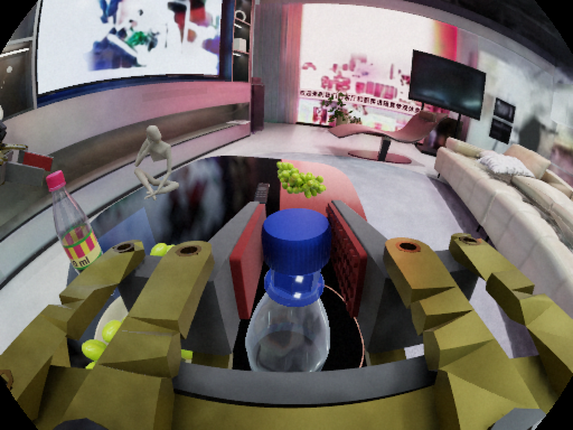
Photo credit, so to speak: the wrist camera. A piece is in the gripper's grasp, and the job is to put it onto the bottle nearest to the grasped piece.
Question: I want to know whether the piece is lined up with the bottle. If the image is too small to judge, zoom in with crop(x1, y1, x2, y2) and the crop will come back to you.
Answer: crop(250, 200, 370, 320)
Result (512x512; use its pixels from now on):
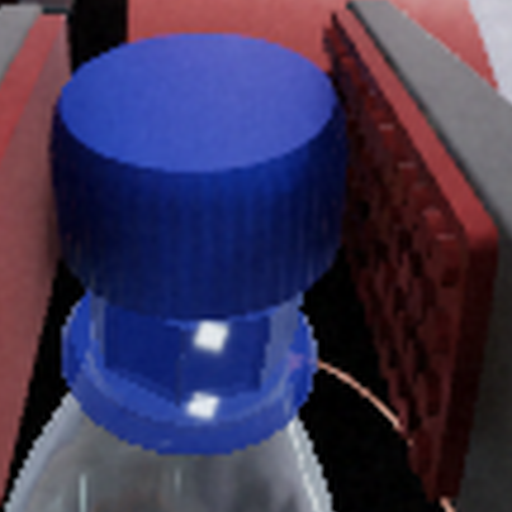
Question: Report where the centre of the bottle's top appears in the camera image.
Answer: (198, 250)
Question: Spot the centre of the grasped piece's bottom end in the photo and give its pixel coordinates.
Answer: (199, 225)
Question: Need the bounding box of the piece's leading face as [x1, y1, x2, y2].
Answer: [58, 148, 341, 322]
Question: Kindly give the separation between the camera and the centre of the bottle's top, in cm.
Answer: 10.9 cm
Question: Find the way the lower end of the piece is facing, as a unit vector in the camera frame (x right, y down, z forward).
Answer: [0.04, 0.89, 0.46]
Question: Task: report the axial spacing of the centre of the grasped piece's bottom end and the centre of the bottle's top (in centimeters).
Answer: 0.62
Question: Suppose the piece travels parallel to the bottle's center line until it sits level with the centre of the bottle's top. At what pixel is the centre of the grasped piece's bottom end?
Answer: (195, 267)
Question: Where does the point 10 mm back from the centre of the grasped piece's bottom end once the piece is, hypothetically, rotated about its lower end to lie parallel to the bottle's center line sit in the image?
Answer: (206, 149)
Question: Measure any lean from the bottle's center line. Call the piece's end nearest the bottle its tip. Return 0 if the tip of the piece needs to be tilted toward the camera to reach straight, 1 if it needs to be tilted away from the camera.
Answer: 1
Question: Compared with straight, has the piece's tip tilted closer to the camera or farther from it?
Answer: Closer to the camera.
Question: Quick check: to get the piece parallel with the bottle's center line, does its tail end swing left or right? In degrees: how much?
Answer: 5° right
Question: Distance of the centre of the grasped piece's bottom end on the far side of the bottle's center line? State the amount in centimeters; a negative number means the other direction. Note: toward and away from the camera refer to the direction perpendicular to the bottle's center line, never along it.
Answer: -0.29
